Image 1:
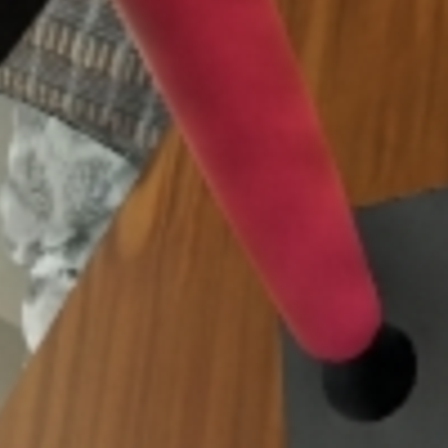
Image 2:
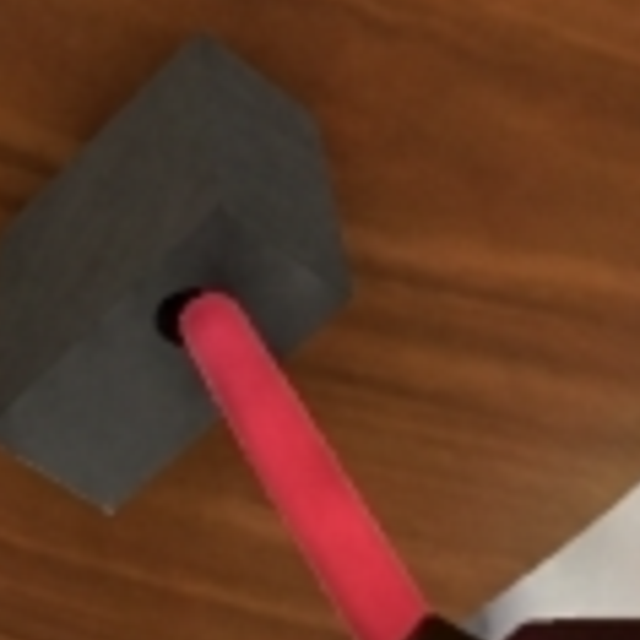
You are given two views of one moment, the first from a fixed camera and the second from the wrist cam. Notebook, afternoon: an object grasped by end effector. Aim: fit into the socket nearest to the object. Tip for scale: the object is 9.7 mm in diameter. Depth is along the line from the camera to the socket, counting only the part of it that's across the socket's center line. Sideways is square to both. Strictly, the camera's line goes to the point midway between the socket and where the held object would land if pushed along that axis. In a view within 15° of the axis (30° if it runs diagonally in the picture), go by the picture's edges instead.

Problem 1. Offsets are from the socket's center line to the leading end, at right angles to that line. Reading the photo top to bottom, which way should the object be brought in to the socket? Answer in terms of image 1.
Toward the bottom
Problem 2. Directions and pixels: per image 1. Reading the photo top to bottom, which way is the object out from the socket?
Toward the top
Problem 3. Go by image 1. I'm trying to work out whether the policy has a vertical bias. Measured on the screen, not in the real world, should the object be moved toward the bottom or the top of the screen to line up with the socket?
Bottom
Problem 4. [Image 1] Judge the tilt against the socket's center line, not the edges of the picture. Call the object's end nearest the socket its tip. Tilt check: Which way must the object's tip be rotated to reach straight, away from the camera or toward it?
The tip must be rotated 11° toward the camera.
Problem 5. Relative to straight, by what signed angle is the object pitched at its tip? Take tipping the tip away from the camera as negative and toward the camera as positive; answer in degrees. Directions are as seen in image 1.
-11°
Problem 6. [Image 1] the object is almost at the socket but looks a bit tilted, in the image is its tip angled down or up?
its tip is angled down.
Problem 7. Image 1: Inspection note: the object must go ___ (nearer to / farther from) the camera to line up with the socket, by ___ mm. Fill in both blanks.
Nearer to, 3.1 mm
